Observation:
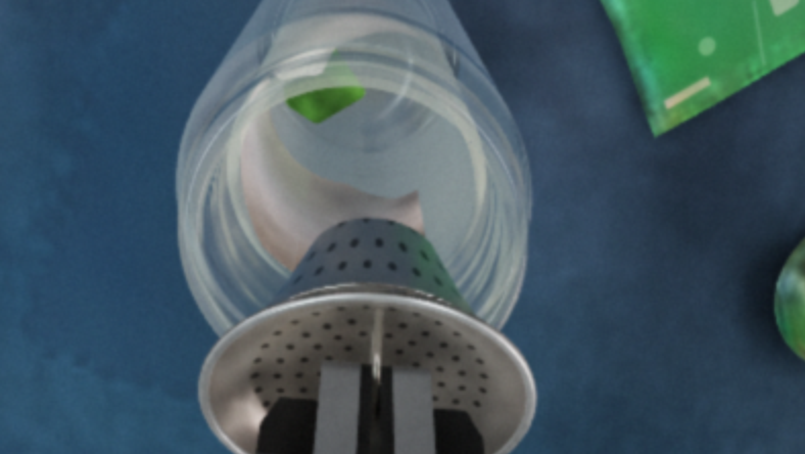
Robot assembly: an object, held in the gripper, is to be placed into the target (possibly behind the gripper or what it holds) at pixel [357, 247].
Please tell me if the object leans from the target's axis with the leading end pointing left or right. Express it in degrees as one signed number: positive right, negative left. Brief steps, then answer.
Leading end at (373, 266)
10 mm back along its center line: (372, 315)
If it were straight, that would be at (374, 288)
The difference has a component of 1.8 px left
At about 6.88 px/mm, that's 1.8 / 6.88 = 0.3 mm
Its rear end leans asin(0.3 / 10) = 2° that way, so its leading end points right
Final answer: 2

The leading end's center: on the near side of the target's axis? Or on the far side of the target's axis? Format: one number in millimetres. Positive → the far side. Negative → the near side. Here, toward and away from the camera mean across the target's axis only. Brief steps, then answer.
Leading end at (373, 266), target at (357, 247)
Gap along the axis ≈ 8.2 mm
Pushed straight in, it lands at (373, 249)
Its miss has a component of 1.8 px to the far side
Scale that way ≈ 6.11 px/mm
Offset = 1.8 / 6.11 = 0.3 mm
Final answer: 0.3

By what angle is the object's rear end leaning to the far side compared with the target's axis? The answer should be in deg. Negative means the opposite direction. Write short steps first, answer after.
Leading end at (373, 266)
10 mm back along its center line: (372, 315)
If it were straight, that would be at (374, 288)
The difference has a component of 29.9 px to the far side
At about 6.48 px/mm, that's 29.9 / 6.48 = 4.6 mm
Its rear end leans asin(4.6 / 10) = 27° that way, so its leading end points to the near side
Final answer: 27
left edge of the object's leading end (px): (303, 263)
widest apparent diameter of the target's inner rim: 314 px
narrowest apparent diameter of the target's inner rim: 297 px
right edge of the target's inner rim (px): (510, 250)
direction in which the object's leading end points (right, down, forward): [-0.06, -0.84, 0.54]
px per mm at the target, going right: 6.4
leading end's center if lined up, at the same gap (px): (357, 263)
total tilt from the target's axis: 28°
